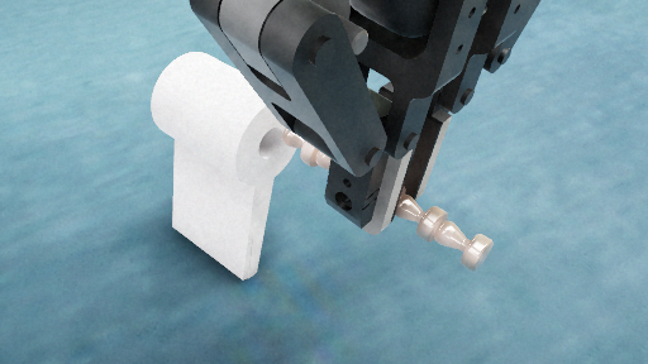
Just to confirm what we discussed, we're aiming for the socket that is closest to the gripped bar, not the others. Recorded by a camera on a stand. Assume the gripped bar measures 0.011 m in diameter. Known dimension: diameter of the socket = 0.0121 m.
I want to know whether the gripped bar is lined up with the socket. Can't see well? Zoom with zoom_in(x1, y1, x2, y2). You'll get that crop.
zoom_in(230, 70, 360, 200)
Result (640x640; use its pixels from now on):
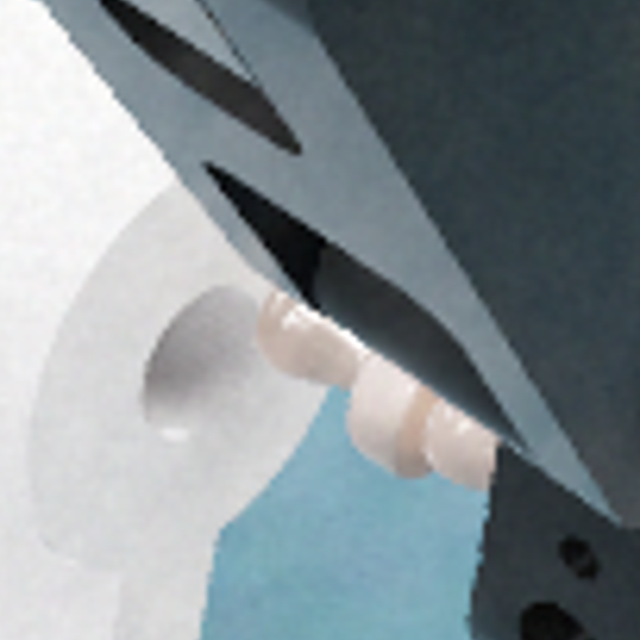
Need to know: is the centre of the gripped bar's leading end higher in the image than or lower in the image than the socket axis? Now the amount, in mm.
6.0 mm higher
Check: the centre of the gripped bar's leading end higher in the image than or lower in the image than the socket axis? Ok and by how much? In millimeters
6.0 mm higher
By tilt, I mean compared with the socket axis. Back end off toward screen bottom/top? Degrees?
Toward screen bottom, 2°
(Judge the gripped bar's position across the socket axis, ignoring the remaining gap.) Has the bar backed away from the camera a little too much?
Yes
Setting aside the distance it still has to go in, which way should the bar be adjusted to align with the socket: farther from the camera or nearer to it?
Nearer
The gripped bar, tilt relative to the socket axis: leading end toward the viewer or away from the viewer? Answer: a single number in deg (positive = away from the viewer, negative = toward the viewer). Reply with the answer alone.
-2
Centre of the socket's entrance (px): [202, 362]
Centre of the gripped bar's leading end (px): [278, 308]
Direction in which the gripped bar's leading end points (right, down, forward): [-0.76, -0.50, 0.43]
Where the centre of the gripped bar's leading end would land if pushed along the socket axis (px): [265, 301]
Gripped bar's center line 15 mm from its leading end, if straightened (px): [437, 398]
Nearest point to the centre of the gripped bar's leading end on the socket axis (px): [214, 369]
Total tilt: 3°
